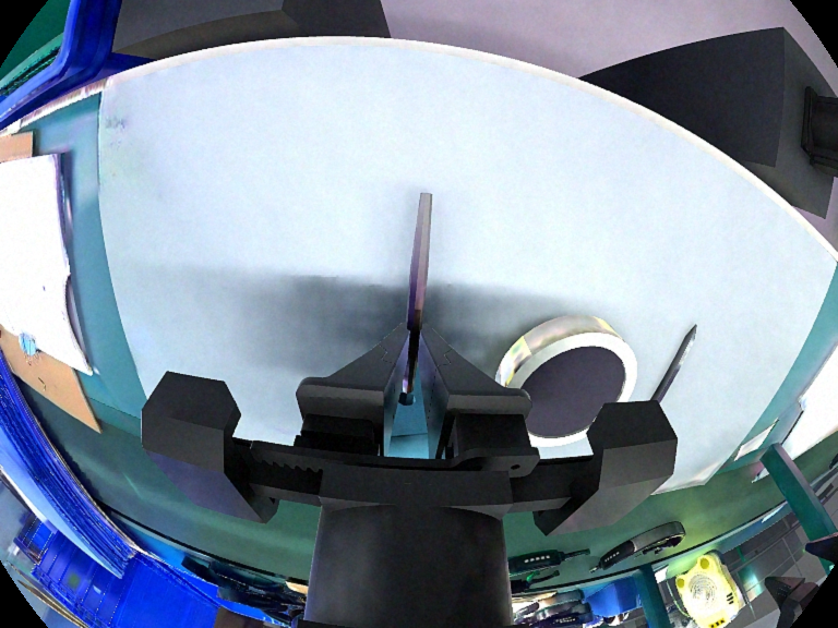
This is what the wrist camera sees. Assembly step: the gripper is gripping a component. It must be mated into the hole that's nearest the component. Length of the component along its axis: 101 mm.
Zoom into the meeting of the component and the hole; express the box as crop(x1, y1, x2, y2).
crop(360, 320, 470, 430)
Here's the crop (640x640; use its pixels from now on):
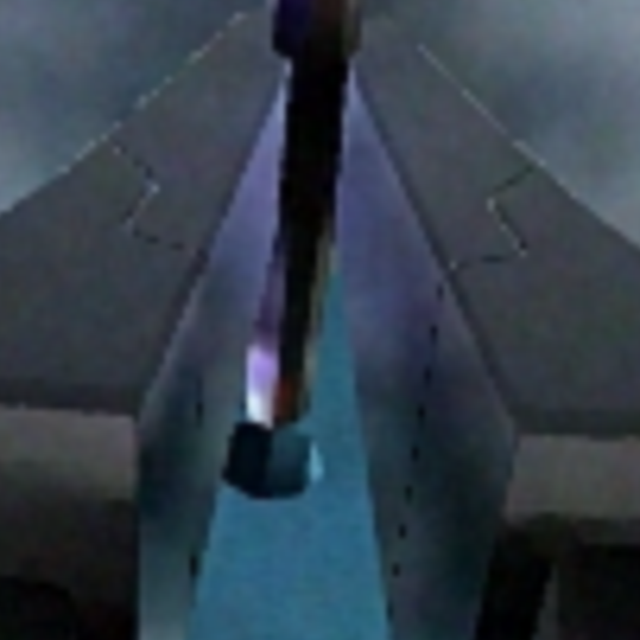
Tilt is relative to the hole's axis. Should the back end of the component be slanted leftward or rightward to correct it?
It should be slanted rightward.
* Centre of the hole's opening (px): x=265, y=459
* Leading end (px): x=277, y=407
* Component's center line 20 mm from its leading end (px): x=293, y=228
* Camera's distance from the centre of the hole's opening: 18.6 cm
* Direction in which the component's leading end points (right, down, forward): [-0.09, 0.89, 0.44]
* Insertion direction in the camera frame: [-0.15, 0.87, 0.46]
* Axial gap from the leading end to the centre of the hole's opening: 6.8 mm
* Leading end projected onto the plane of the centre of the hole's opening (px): x=267, y=461
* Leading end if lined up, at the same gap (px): x=274, y=405
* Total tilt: 4°
